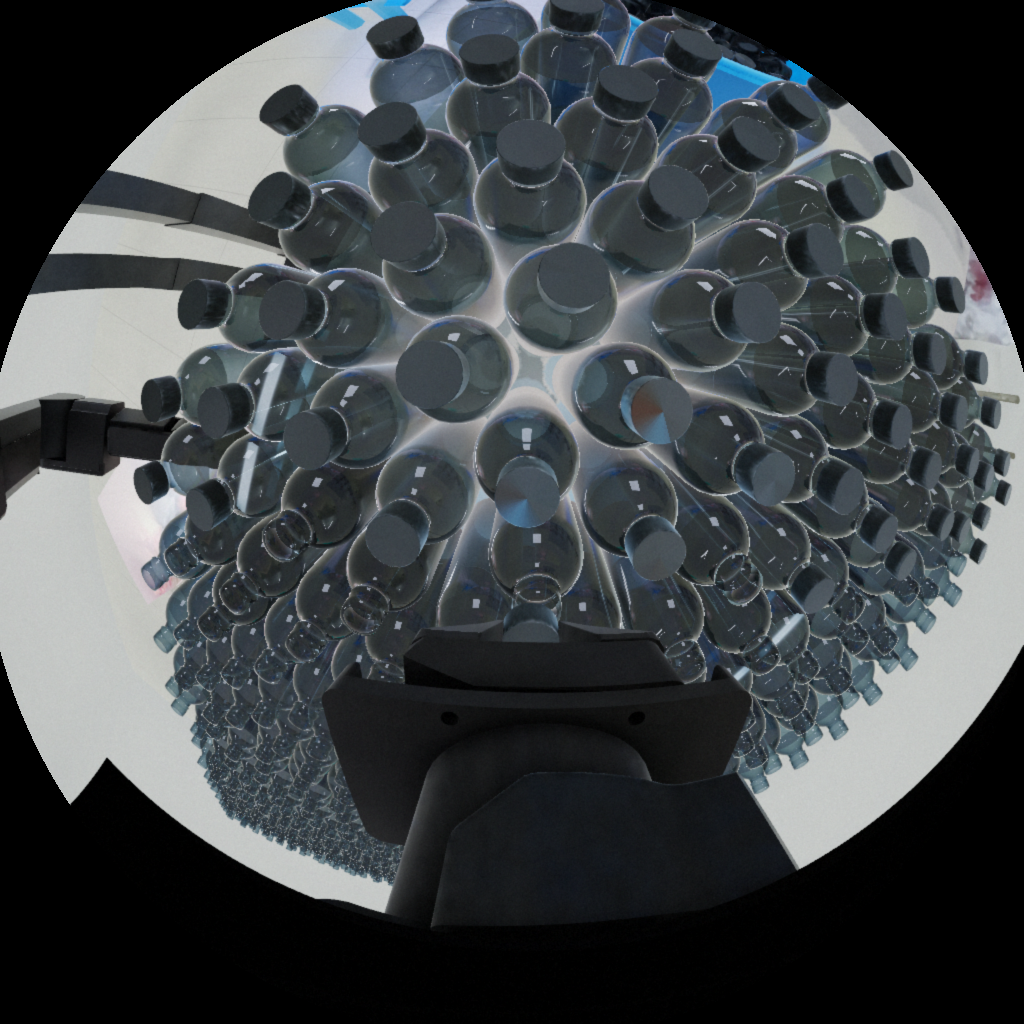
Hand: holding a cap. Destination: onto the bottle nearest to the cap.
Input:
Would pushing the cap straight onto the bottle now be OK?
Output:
Not yet. Tilt the cap's rear end 7° away from the viewer, pivoting on its leading end. Shift the cap 3.9 mm to the right and 4.0 mm toward the viewer. Then guide it straight on.
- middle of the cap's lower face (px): (530, 625)
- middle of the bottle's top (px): (537, 613)
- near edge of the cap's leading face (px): (529, 602)
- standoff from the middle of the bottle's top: 4.9 mm
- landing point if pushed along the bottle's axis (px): (530, 619)
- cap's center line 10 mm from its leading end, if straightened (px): (530, 639)
